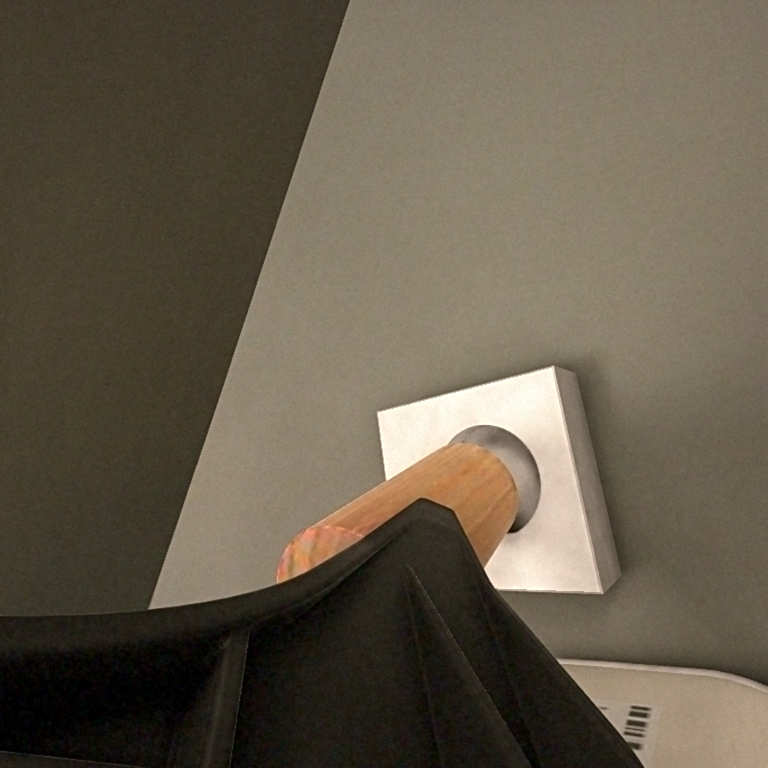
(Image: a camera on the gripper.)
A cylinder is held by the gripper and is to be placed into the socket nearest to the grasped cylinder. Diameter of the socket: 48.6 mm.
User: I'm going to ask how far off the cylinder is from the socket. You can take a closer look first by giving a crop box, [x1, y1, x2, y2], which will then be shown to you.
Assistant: [360, 370, 590, 600]
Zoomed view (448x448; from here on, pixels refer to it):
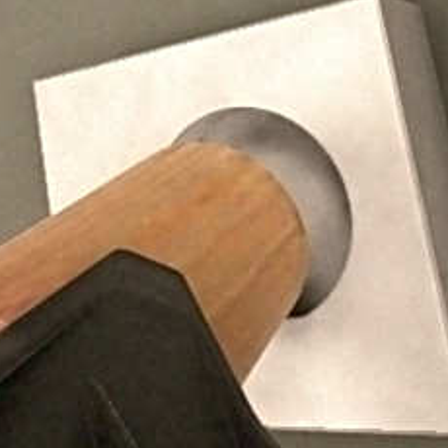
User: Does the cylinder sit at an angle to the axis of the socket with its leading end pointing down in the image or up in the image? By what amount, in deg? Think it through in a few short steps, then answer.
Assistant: Leading end at (206, 240)
10 mm back along its center line: (190, 255)
If it were straight, that would be at (183, 245)
The difference has a component of 11.6 px down in the image
At about 4.98 px/mm, that's 11.6 / 4.98 = 2.3 mm
Its tail end leans asin(2.3 / 10) = 13° that way, so its leading end points up in the image
So: up, 13°
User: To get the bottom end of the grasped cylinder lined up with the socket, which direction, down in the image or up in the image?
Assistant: up
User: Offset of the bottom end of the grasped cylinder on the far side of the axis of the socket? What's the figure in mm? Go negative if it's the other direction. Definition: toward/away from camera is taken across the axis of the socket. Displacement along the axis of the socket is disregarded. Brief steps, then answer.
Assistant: Leading end at (206, 240), socket at (244, 215)
Gap along the axis ≈ 9.4 mm
Pushed straight in, it lands at (226, 236)
Its miss has a component of 21.5 px away from the camera
Scale that way ≈ 4.0 px/mm
Offset = 21.5 / 4.0 = 5.4 mm
So: 5.4
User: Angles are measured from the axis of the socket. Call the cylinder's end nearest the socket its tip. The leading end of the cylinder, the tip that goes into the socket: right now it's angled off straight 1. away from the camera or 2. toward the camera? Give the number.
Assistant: 1
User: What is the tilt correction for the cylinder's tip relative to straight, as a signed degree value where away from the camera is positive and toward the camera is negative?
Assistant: -6°
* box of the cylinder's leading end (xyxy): [115, 141, 308, 337]
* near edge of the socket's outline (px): (348, 194)
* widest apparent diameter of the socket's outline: 225 px
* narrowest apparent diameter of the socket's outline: 197 px
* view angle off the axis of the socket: 27°
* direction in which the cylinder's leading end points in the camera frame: [0.48, -0.11, 0.87]
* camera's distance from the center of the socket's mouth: 20.9 cm
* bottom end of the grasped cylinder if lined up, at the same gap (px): (224, 219)
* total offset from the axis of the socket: 6.5 mm
